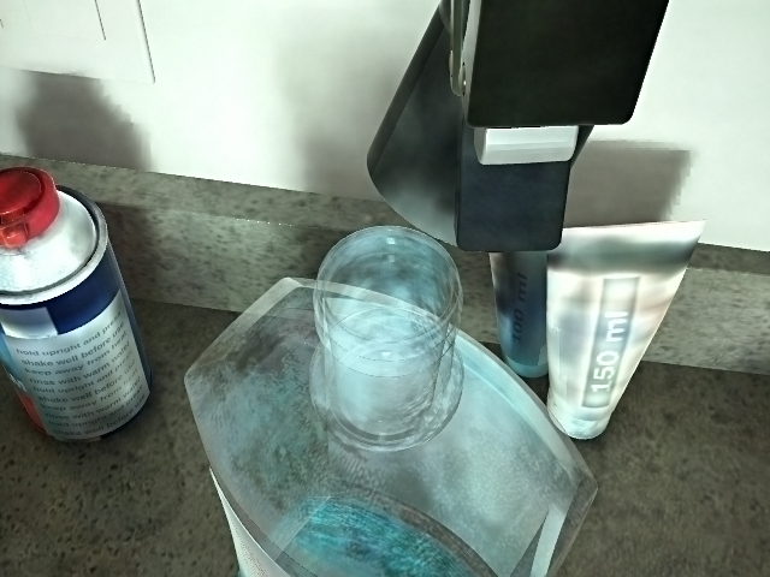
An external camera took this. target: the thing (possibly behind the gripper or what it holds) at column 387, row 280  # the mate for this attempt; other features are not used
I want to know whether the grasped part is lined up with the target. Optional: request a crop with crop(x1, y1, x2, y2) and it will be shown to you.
crop(190, 0, 670, 480)
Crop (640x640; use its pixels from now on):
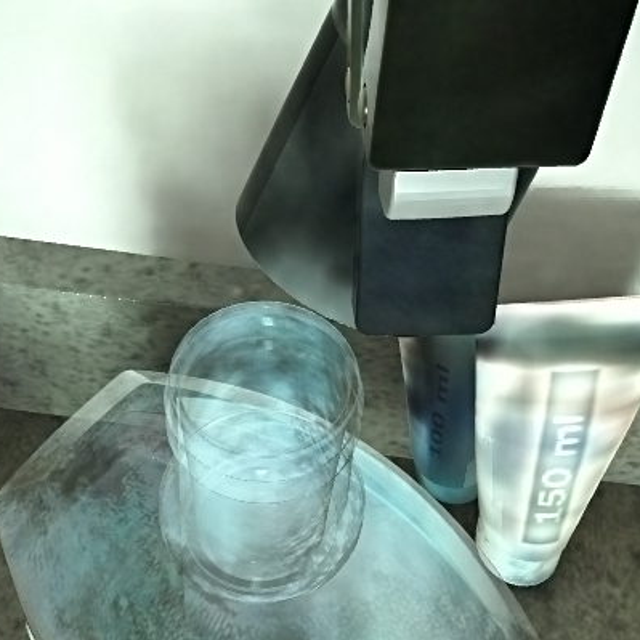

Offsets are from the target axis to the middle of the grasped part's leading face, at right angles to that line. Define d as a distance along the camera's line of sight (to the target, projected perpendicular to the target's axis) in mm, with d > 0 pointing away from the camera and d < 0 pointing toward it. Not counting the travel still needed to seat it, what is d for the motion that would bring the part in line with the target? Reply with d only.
-9

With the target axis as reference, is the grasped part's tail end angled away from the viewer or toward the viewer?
away

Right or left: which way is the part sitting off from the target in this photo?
right

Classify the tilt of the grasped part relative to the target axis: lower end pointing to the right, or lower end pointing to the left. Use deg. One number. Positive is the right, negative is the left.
-20

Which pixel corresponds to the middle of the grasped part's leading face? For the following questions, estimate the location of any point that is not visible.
(351, 255)

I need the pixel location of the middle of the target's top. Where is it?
(263, 374)

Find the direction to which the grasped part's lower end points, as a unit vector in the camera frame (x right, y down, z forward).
[-0.36, 0.73, 0.58]

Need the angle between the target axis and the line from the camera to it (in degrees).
37°

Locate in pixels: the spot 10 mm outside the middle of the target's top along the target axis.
(263, 340)

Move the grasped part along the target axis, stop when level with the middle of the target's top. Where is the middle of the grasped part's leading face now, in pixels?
(344, 340)

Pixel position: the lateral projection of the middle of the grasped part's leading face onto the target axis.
(264, 291)
